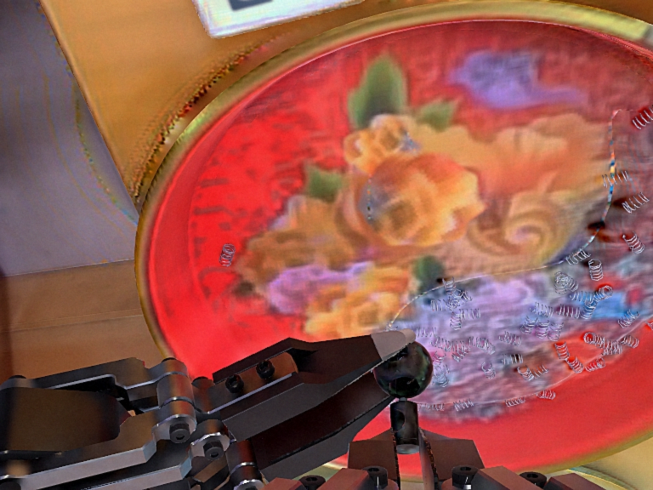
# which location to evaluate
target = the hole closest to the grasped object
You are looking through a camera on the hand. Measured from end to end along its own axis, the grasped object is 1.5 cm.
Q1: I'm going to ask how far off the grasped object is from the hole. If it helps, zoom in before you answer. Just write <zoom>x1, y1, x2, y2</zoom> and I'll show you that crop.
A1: <zoom>350, 350, 480, 480</zoom>
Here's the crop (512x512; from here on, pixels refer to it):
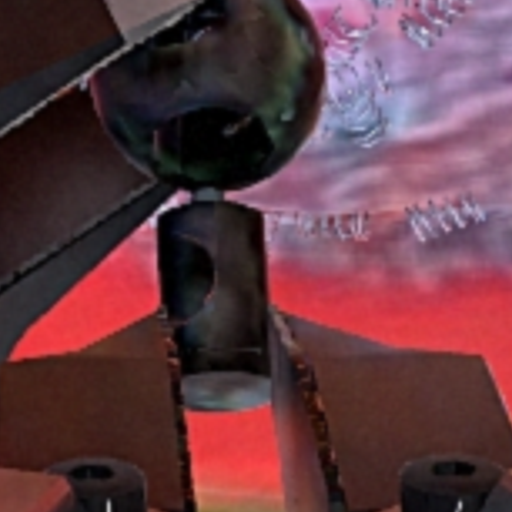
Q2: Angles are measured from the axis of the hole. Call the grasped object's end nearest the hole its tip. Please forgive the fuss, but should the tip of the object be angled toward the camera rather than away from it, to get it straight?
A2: No
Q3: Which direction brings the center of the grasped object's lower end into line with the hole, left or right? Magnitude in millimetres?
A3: 0.5 mm right
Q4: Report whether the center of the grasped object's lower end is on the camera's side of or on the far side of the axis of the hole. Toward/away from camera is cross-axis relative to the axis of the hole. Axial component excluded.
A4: Far side
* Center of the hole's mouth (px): (212, 145)
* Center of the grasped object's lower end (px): (208, 194)
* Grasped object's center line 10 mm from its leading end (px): (215, 322)
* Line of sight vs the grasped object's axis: 68 degrees
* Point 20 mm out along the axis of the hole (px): (224, 372)
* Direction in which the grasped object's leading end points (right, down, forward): [0.00, -0.84, 0.55]
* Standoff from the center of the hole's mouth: 2.0 mm
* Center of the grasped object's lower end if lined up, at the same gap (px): (213, 166)
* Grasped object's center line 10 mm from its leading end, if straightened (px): (214, 305)
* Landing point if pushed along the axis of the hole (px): (207, 173)
